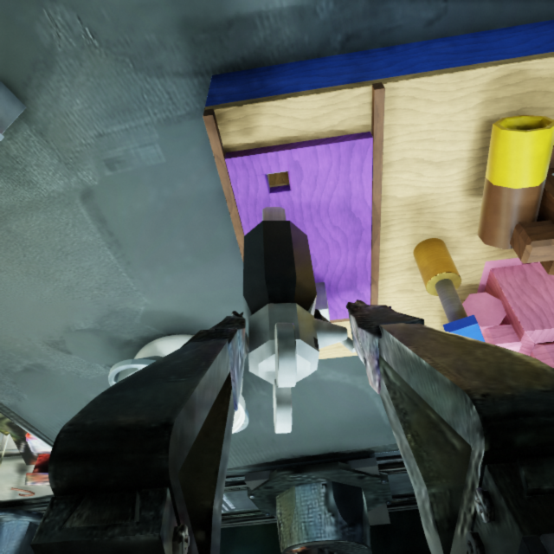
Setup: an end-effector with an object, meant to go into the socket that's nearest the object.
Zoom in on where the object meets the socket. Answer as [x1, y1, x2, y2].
[210, 130, 350, 270]
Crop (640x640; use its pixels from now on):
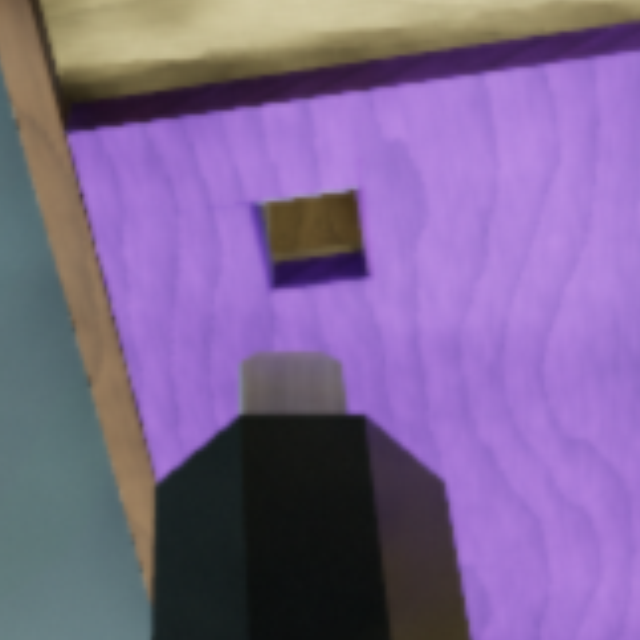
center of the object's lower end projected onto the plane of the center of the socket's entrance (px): (283, 206)
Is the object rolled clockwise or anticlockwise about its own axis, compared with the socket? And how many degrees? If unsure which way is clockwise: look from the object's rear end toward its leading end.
clockwise, 10 deg
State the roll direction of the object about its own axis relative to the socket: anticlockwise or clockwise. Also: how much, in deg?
clockwise, 10 deg
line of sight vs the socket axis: 33 deg
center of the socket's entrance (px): (313, 242)
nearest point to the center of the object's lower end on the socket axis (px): (321, 417)
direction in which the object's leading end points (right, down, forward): [-0.05, -0.68, 0.74]
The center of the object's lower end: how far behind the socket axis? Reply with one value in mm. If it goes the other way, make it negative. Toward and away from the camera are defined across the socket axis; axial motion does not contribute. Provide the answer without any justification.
-4.8
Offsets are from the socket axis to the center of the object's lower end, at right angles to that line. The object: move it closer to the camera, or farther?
Farther
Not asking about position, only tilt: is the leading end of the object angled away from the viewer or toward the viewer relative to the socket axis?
away
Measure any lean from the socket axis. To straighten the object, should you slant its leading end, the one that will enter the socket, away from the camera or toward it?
toward
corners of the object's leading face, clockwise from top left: (247, 346), (330, 346), (327, 413), (247, 414)
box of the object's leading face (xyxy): [247, 346, 330, 414]
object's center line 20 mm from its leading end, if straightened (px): (292, 509)
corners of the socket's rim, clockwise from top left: (254, 205), (358, 190), (370, 278), (270, 292)
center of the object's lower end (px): (288, 380)
